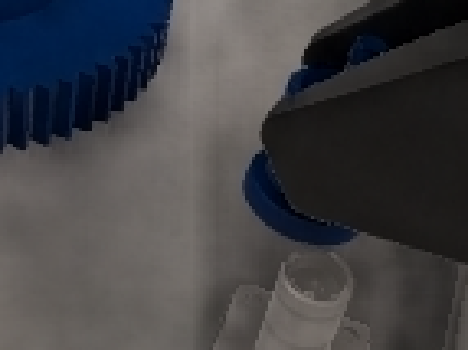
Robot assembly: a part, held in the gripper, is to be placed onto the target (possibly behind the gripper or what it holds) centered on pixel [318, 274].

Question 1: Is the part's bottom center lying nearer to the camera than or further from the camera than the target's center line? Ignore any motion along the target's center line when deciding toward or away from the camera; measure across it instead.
Further

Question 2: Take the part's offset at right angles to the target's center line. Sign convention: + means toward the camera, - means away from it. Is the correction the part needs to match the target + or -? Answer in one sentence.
The correction is +.

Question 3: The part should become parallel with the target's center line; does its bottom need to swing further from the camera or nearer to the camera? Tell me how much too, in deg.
Further, 7°

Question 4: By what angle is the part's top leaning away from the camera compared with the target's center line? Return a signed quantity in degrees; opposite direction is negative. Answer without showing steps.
7

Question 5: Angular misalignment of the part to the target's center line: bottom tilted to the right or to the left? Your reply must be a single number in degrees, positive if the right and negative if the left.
-4

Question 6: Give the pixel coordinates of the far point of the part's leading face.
(315,169)

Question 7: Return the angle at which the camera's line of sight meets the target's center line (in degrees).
43°

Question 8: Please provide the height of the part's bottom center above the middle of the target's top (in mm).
3 mm

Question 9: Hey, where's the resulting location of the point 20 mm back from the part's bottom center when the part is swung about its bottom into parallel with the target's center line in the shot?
(350,63)

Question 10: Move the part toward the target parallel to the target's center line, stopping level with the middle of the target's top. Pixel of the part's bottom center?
(296,224)

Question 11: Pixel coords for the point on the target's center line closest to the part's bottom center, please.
(326,254)
